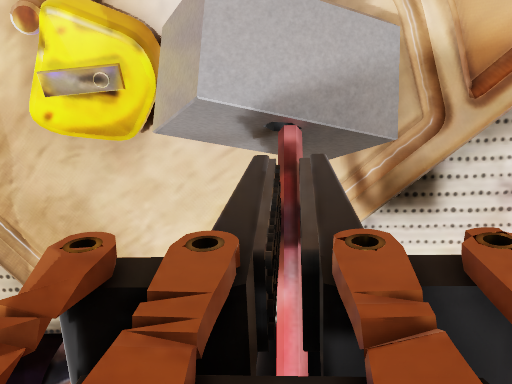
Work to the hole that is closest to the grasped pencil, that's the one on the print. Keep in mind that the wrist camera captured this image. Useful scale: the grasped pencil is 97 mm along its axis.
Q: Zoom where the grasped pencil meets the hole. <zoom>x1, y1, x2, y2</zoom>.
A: <zoom>220, 100, 340, 220</zoom>
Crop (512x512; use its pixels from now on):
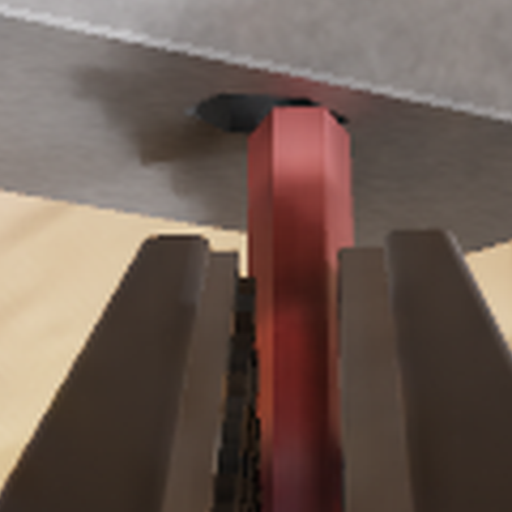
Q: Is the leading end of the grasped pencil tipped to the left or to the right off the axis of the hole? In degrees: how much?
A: 3° left
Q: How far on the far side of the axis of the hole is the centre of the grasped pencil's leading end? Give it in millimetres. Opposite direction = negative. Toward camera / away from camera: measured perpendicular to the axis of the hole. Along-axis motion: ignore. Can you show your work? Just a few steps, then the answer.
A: Leading end at (299, 137), hole at (266, 115)
Gap along the axis ≈ 2.1 mm
Pushed straight in, it lands at (300, 110)
Its miss has a component of 7.0 px nearer to the camera
Scale that way ≈ 3.68 px/mm
Offset = 7.0 / 3.68 = 1.9 mm
Final answer: -1.9
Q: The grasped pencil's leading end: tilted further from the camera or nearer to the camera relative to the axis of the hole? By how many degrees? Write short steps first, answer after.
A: If it were straight, the grasped pencil would be seen about 75° from end-on
It's seen about 49° from end-on
Its back end leans 75 - 49 = 26° nearer to the camera, so its leading end points further from the camera
Final answer: 26° further
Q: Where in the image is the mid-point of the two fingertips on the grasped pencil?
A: (299, 401)
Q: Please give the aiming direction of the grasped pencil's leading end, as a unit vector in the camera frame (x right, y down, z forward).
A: [0.03, -0.83, 0.56]
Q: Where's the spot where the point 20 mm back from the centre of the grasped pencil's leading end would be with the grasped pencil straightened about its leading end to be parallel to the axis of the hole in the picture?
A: (284, 399)
